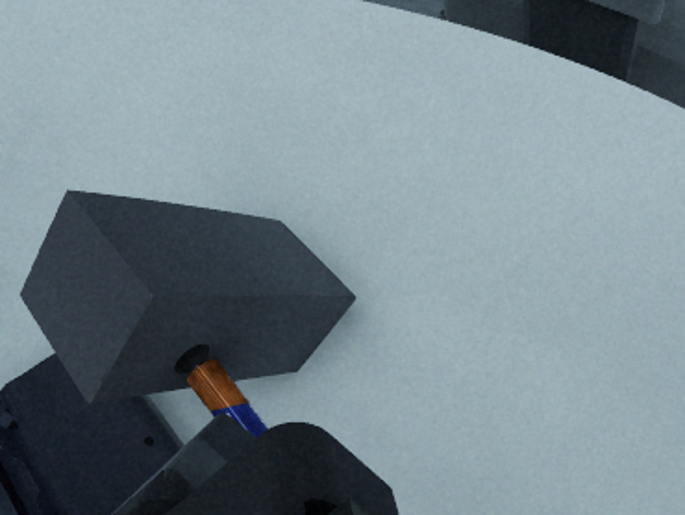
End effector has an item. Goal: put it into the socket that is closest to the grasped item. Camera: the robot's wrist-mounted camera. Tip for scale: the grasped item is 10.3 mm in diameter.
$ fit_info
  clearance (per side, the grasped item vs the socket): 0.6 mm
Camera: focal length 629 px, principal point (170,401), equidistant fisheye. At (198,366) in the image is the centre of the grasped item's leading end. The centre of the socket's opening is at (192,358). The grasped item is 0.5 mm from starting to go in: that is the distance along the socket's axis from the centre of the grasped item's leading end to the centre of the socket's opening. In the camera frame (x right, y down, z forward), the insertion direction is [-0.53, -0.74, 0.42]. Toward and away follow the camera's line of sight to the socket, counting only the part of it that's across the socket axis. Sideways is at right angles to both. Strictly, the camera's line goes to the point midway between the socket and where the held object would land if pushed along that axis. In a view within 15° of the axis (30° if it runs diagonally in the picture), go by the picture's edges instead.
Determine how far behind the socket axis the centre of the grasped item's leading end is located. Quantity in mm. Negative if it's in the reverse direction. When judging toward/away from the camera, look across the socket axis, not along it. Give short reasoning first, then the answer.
Leading end at (198,366), socket at (192,358)
Gap along the axis ≈ 0.5 mm
Pushed straight in, it lands at (197,365)
Its miss has a component of 8.4 px away from the viewer
Scale that way ≈ 1.59 px/mm
Offset = 8.4 / 1.59 = 5.3 mm
=> 5.3
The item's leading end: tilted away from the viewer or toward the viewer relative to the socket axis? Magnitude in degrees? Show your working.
If it were straight, the item would be seen about 64° from end-on
It's seen about 75° from end-on
Its back end leans 75 - 64 = 11° away from the viewer, so its leading end points toward the viewer
=> 11° toward
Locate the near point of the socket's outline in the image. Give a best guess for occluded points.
(186,351)
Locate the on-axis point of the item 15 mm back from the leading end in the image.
(230,408)
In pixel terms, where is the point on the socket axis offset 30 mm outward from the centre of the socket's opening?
(256,442)
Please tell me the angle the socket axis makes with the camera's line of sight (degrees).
64
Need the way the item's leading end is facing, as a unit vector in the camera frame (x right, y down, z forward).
[-0.58, -0.78, 0.24]
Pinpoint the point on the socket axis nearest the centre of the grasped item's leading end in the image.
(193,360)
